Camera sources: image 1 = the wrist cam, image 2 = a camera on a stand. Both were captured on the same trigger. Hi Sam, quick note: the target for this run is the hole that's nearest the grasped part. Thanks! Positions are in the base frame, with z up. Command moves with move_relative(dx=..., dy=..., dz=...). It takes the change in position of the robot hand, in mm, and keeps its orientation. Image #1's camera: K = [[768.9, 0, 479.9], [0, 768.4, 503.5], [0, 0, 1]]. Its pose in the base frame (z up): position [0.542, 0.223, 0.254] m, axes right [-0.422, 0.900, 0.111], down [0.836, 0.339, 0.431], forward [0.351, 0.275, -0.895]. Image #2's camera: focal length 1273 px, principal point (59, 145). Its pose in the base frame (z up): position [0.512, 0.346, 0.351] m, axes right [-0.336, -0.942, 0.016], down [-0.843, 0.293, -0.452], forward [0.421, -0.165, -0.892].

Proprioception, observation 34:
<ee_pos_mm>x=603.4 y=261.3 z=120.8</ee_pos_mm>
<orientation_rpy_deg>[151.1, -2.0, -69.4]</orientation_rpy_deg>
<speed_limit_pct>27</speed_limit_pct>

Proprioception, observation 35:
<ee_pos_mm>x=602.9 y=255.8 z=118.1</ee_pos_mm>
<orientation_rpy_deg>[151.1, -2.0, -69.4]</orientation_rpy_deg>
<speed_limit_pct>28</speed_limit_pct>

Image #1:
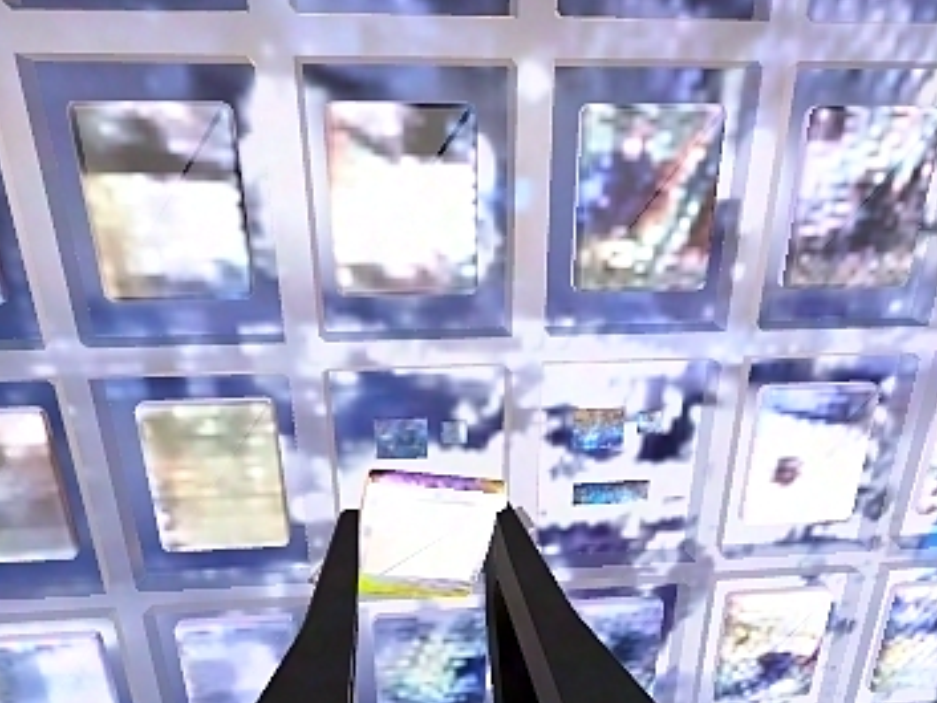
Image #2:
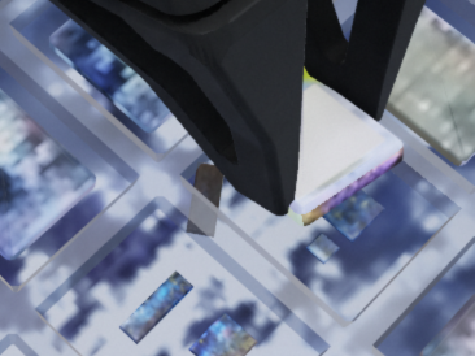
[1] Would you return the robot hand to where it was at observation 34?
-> move_relative(dx=0.5, dy=5.5, dz=2.7)
